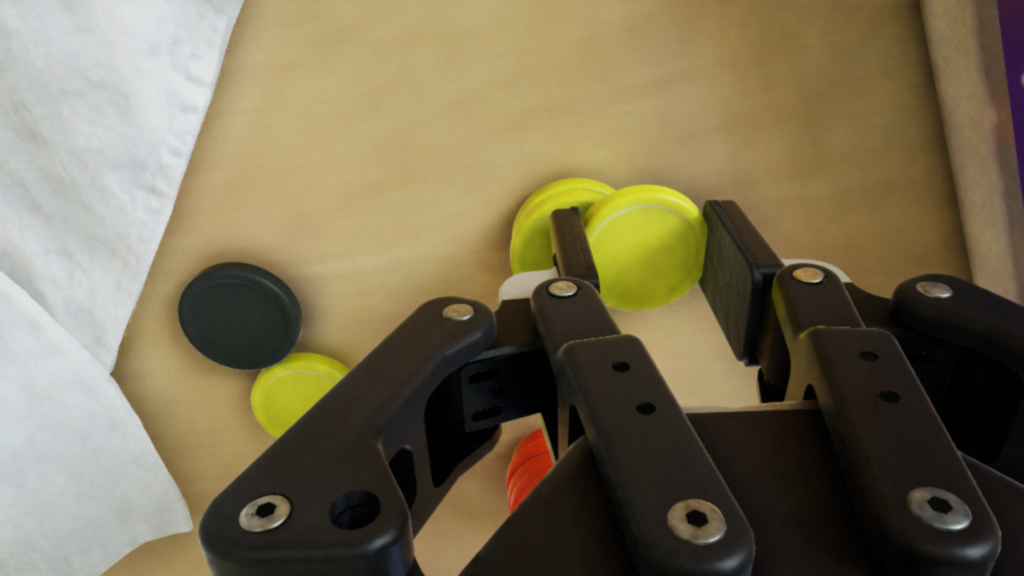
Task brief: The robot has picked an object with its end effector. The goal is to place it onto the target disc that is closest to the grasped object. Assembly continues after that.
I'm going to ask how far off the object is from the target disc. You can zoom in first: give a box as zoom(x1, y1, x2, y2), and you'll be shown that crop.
zoom(420, 0, 910, 490)
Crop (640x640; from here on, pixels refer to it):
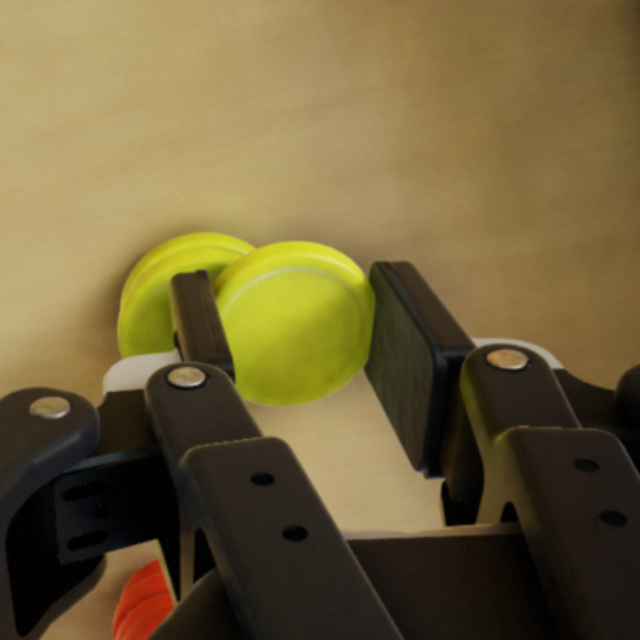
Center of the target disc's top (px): (203, 338)
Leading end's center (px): (285, 319)
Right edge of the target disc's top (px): (289, 316)
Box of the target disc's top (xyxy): [119, 260, 289, 411]
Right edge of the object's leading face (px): (373, 296)
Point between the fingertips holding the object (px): (285, 314)
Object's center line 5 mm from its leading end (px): (290, 333)
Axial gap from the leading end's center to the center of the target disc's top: 1.8 mm
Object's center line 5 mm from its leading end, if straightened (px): (289, 331)
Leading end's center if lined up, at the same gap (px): (204, 342)
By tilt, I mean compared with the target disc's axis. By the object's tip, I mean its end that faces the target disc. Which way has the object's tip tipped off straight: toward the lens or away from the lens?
Toward the lens, by 3°.
